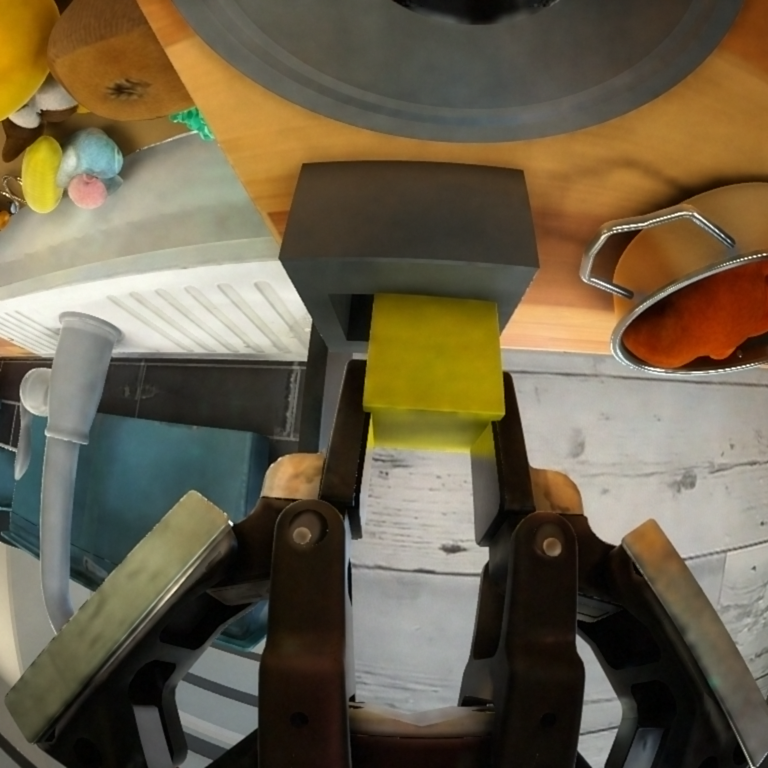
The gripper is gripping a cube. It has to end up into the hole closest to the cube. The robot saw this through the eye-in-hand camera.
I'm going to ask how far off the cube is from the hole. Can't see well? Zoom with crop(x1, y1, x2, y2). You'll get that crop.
crop(310, 180, 660, 530)
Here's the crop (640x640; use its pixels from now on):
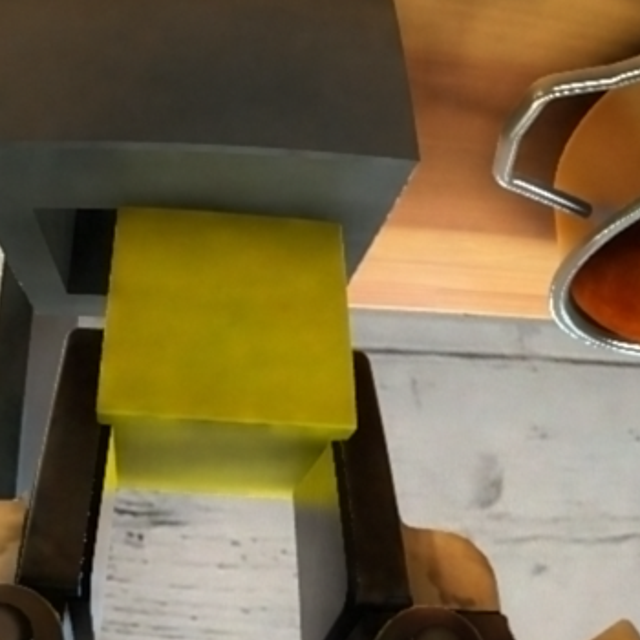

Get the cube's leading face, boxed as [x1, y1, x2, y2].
[118, 204, 341, 330]

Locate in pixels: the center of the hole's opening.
[154, 259]

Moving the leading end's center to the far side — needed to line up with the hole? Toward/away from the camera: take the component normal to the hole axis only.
yes

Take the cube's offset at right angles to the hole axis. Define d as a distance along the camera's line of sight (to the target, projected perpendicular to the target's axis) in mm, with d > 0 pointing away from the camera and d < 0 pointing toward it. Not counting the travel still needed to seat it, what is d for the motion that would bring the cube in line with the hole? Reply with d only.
3.1

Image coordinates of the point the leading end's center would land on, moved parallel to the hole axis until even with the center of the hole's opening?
[220, 254]

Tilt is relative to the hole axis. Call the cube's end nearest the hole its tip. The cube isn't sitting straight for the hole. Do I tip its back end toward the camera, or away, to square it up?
Away

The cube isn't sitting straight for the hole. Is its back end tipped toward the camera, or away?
Toward

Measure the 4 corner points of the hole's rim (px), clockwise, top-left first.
[31, 207], [270, 215], [248, 302], [67, 294]

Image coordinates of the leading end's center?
[219, 275]

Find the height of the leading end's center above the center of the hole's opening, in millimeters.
3.3

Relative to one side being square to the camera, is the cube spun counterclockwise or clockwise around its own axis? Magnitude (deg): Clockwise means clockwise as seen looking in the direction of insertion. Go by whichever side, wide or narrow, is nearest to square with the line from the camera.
5 degrees clockwise

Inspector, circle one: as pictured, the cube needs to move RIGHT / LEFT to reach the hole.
Left

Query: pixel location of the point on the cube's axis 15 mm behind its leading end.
[217, 368]

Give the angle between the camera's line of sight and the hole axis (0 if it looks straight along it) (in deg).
66

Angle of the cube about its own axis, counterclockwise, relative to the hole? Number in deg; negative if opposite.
-3

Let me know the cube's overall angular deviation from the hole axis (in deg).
10
